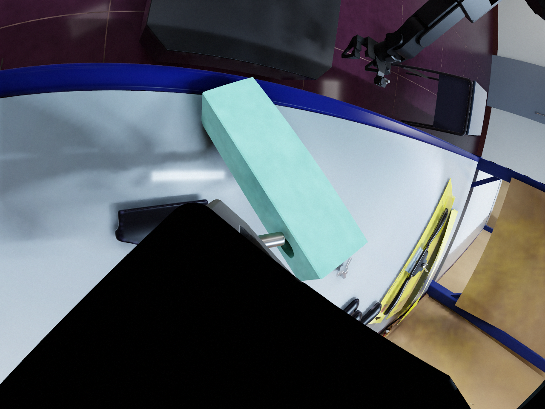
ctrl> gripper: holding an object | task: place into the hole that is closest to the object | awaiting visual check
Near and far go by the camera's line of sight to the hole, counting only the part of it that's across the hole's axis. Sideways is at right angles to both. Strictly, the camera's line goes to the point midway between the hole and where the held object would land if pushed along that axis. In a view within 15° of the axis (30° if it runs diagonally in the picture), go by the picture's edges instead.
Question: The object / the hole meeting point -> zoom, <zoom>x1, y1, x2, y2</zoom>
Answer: <zoom>220, 180, 320, 280</zoom>
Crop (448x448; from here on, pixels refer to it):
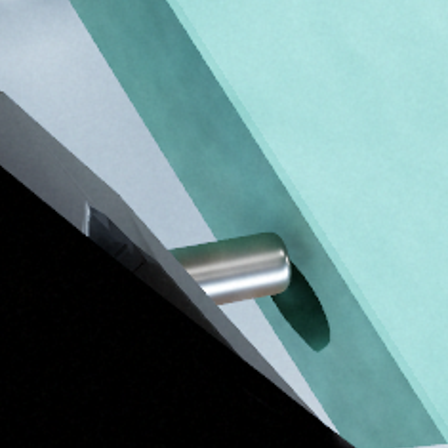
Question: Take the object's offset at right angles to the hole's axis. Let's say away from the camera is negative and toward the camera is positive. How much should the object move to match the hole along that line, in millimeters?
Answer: -5.8 mm
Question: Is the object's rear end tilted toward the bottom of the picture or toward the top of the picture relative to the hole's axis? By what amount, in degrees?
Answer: Up, 20 degrees
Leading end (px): (281, 261)
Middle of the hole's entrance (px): (293, 297)
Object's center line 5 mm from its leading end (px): (221, 272)
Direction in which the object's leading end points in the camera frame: [0.93, -0.13, 0.34]
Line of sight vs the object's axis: 69 degrees
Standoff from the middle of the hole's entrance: 1.2 mm
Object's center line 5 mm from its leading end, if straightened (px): (229, 293)
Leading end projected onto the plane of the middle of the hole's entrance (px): (294, 253)
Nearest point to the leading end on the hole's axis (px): (281, 305)
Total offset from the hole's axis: 6.5 mm
